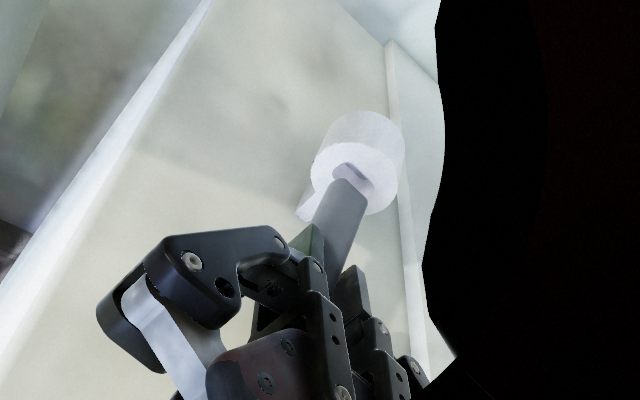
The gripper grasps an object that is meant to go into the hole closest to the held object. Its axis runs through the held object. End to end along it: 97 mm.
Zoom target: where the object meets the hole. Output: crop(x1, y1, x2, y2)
crop(270, 130, 420, 280)
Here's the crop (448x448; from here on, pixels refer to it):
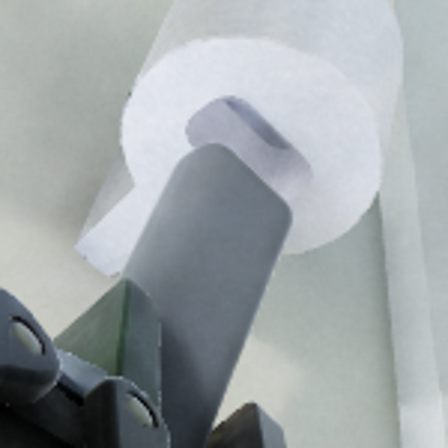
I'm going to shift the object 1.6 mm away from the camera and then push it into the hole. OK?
Not yet. Tilt the object's back end 4° right and 9° toward the camera, pivoting on its leading end. Then make that move, and push it straight in.
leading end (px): (240, 180)
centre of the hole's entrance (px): (248, 153)
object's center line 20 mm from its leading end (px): (207, 255)
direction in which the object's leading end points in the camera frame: [0.34, -0.68, 0.65]
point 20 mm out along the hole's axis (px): (228, 214)
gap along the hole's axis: 11.1 mm
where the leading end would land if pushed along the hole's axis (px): (251, 147)
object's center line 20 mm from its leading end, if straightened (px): (219, 246)
